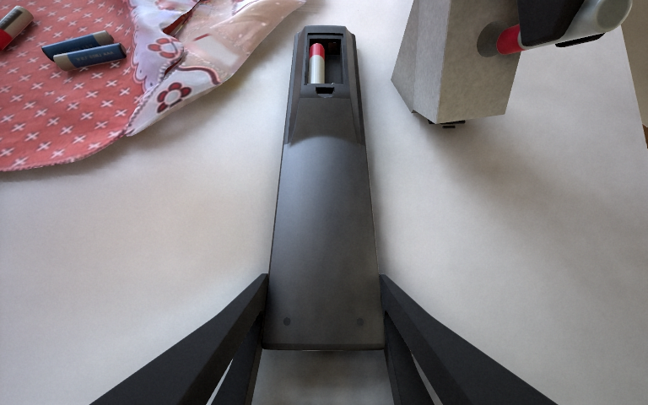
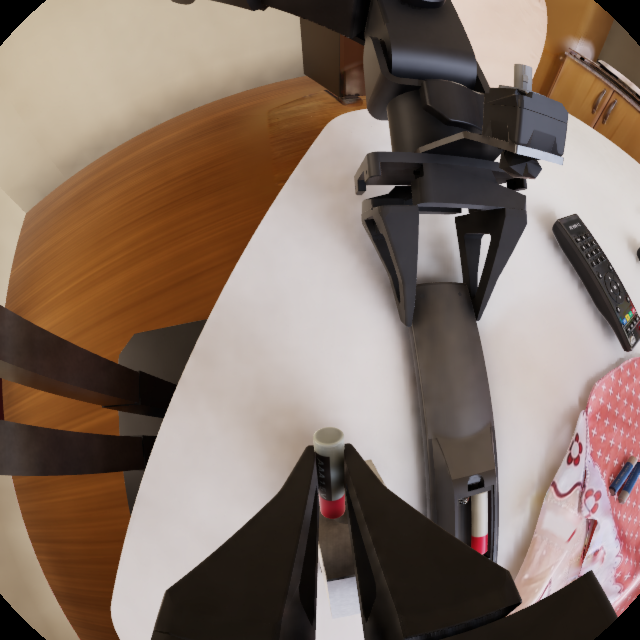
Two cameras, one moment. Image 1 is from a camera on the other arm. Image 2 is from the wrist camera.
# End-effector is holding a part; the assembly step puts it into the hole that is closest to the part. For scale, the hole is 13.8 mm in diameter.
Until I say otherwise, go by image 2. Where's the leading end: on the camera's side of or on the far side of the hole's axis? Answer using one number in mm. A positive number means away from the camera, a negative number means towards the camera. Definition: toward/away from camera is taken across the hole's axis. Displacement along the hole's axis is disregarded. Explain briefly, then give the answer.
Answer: Image 2: leading end at [332, 511], hole at [347, 512]
Image 1: leading end at [505, 41], hole at [492, 39]
Let g be the gap along the axis, d the offset away from image 2's camera, and s the offset to the right in image 2
s ≈ -6.1 mm
In image 2 it looks 0.7 mm out along the axis: 0.68 g + 0.73 d + 0.03 s = 0.7
In image 1 it looks 1.3 mm across the axis (down is positive): 1.0 d - 0.08 s = 1.3
Solving: g = 0.4 mm, d = 0.8 mm
So: +0.8
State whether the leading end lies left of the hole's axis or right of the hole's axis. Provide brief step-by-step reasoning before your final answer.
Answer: Leading end at [332, 511], hole at [347, 512]
Gap along the axis ≈ 0.4 mm
Pushed straight in, it lands at [332, 511]
Its miss has a component of 14.6 px left
Scale that way ≈ 2.4 px/mm
Offset = 14.6 / 2.4 = 6.1 mm
So: Left
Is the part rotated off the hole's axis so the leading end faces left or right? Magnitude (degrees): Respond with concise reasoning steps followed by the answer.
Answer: Leading end at [332, 511]
30 mm back along its center line: [330, 464]
If it were straight, that would be at [328, 457]
The difference has a component of 1.6 px right
At about 2.78 px/mm, that's 1.6 / 2.78 = 0.6 mm
Its tail end leans asin(0.6 / 30) = 1° that way, so its leading end points left
So: 1 deg left
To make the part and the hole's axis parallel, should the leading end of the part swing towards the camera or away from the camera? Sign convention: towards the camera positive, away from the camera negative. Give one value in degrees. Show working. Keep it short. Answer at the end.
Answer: If it were straight, the part would be seen about 43° from end-on
It's seen about 35° from end-on
Its tail end leans 43 - 35 = 8° towards the camera, so its leading end points away from the camera
So: +8
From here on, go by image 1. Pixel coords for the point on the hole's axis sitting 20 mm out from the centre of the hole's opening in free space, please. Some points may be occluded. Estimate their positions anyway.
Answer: [524, 37]
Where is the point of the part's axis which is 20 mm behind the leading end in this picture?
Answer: [542, 31]
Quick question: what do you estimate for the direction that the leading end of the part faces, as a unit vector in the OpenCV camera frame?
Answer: [0.01, -0.41, 0.91]
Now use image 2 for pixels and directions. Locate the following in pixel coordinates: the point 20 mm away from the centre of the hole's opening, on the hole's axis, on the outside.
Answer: [346, 478]
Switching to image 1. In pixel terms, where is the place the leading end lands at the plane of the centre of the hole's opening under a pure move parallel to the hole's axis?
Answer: [505, 42]
